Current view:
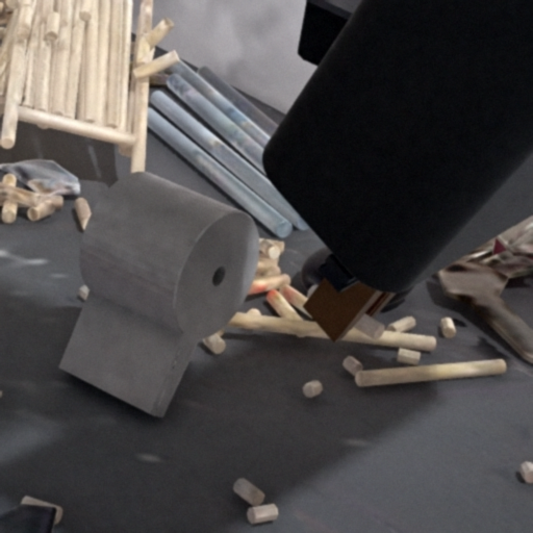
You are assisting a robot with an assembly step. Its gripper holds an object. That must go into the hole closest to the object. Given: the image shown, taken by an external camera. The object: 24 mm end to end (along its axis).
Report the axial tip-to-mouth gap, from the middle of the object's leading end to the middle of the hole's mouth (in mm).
29.1 mm

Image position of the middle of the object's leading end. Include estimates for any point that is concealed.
(311, 291)

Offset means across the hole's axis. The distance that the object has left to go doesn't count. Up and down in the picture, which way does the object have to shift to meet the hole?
Down

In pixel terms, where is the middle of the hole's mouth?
(218, 276)

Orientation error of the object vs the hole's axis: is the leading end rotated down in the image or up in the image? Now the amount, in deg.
Up, 7°

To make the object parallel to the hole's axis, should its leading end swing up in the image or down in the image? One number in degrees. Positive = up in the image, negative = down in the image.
-7

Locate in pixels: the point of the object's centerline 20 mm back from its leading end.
(369, 326)

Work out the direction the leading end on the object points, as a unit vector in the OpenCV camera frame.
[-0.77, -0.46, 0.45]

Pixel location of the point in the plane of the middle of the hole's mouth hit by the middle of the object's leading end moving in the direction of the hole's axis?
(228, 255)

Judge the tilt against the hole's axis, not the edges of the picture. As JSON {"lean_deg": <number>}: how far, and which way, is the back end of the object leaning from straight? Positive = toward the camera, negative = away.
{"lean_deg": -3}

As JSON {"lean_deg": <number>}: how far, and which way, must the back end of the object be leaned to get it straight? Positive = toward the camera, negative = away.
{"lean_deg": 3}
